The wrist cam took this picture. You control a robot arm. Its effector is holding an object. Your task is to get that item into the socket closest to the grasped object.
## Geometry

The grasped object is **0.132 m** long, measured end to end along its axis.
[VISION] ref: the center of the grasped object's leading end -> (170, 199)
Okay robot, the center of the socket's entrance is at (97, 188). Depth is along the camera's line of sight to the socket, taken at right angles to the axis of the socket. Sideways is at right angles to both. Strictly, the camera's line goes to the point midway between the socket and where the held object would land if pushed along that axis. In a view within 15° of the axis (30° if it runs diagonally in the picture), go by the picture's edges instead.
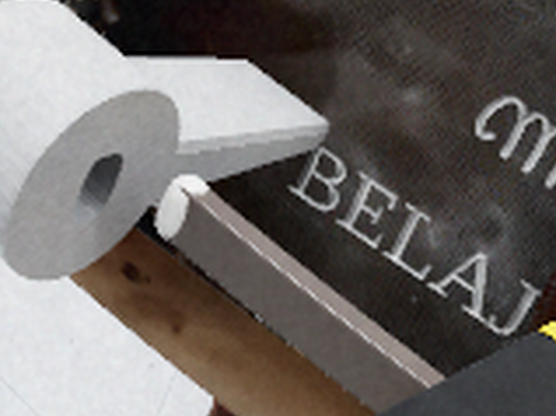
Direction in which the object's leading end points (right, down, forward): [-0.80, -0.58, 0.16]
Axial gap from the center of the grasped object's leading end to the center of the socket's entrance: 9 mm
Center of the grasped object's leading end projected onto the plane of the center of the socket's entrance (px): (129, 163)
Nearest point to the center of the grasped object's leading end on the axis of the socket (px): (138, 226)
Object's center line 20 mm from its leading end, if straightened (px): (278, 290)
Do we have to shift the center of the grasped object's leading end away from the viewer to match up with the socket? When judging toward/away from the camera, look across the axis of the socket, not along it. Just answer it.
No
